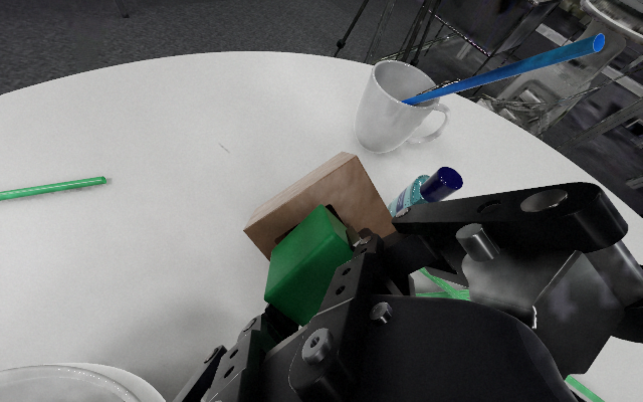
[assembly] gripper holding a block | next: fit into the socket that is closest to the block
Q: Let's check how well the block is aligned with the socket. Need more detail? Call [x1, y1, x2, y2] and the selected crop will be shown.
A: [190, 140, 370, 320]
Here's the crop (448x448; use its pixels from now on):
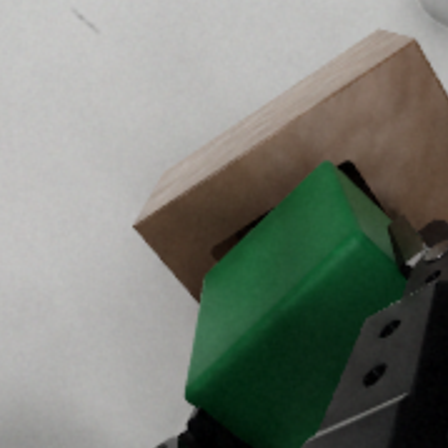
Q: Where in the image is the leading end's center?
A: (323, 270)
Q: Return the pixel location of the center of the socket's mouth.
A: (324, 266)
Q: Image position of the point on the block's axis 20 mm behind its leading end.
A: (333, 307)
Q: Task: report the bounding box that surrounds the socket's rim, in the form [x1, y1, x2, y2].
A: [207, 157, 432, 365]
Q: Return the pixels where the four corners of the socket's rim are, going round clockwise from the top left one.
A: (207, 250), (349, 157), (432, 282), (301, 365)
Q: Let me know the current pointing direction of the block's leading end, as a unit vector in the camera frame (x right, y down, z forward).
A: [-0.13, -0.28, 0.95]
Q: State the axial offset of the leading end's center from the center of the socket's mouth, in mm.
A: 7.4
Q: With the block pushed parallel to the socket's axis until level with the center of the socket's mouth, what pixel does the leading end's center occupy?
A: (321, 258)
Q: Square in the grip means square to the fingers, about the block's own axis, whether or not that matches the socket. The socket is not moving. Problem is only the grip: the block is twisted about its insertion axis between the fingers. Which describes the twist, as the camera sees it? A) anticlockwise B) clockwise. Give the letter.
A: A
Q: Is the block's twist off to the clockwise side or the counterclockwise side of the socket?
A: counterclockwise
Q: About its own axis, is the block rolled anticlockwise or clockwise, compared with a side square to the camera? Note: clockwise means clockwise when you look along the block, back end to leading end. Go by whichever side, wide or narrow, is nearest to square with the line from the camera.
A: anticlockwise
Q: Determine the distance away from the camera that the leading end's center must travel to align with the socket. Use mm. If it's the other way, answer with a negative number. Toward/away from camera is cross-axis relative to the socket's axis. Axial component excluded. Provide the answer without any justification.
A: +3.1
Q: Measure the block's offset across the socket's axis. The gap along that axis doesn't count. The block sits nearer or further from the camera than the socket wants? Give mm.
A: Nearer, 3.1 mm.
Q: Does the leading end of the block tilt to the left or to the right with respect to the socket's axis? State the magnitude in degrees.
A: 1° left
